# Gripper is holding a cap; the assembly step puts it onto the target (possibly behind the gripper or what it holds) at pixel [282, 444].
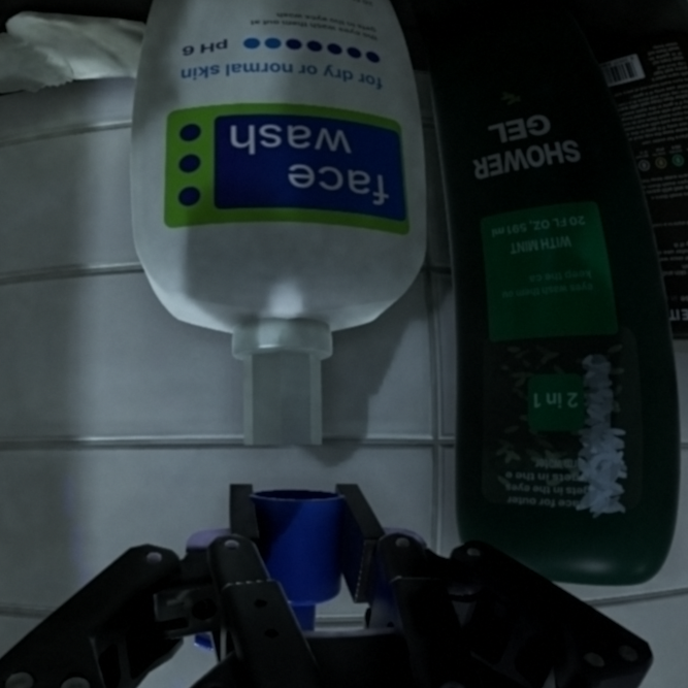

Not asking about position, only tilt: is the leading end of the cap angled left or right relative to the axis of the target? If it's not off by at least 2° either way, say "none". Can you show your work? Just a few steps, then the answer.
Leading end at (296, 494)
30 mm back along its center line: (294, 589)
If it were straight, that would be at (295, 589)
The difference has a component of 1.2 px left
At about 3.18 px/mm, that's 1.2 / 3.18 = 0.4 mm
Its back end leans asin(0.4 / 30) = 1° that way, so its leading end points right
Answer: none

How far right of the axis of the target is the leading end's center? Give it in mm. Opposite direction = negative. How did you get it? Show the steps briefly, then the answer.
Leading end at (296, 494), target at (282, 444)
Gap along the axis ≈ 15.1 mm
Pushed straight on, it lands at (296, 444)
Its miss has a component of 13.8 px right
Scale that way ≈ 3.18 px/mm
Offset = 13.8 / 3.18 = 4.3 mm
Answer: 4.3

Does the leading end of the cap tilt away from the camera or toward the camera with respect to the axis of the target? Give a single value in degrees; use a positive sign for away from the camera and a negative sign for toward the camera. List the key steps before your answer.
If it were straight, the cap would be seen about 95° from end-on
It's seen about 97° from end-on
Its back end leans 97 - 95 = 2° away from the camera, so its leading end points toward the camera
Answer: -2
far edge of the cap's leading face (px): (296, 489)
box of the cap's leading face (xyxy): [247, 489, 345, 500]
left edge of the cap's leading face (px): (246, 493)
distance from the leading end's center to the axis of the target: 10.8 mm
